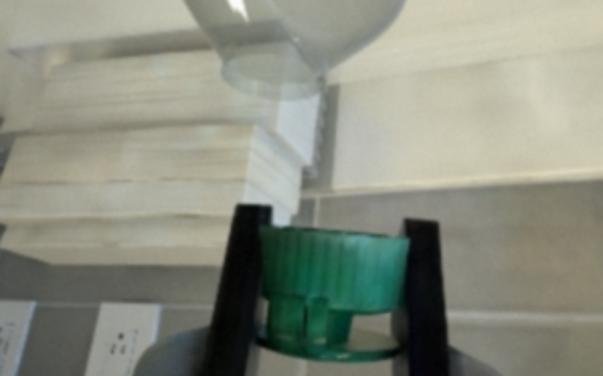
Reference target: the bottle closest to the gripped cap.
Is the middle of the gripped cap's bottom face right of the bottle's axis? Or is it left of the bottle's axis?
right

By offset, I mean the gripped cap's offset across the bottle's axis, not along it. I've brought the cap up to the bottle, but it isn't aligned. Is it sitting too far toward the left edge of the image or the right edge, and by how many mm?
The right edge, 16 mm

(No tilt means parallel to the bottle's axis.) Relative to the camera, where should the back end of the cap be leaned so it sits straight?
Toward the camera

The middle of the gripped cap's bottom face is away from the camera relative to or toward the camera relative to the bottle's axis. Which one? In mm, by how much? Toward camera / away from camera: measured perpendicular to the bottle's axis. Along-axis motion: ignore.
1 mm toward

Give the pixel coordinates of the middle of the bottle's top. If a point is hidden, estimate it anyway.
(275, 62)

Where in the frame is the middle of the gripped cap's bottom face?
(334, 231)

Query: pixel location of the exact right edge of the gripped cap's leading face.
(409, 237)

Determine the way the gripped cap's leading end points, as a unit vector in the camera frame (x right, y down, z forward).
[0.09, -0.96, 0.25]

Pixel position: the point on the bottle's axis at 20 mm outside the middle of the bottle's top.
(264, 146)

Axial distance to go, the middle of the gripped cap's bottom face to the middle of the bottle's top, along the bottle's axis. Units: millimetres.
36 mm

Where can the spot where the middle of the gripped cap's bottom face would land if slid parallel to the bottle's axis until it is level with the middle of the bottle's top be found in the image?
(346, 67)
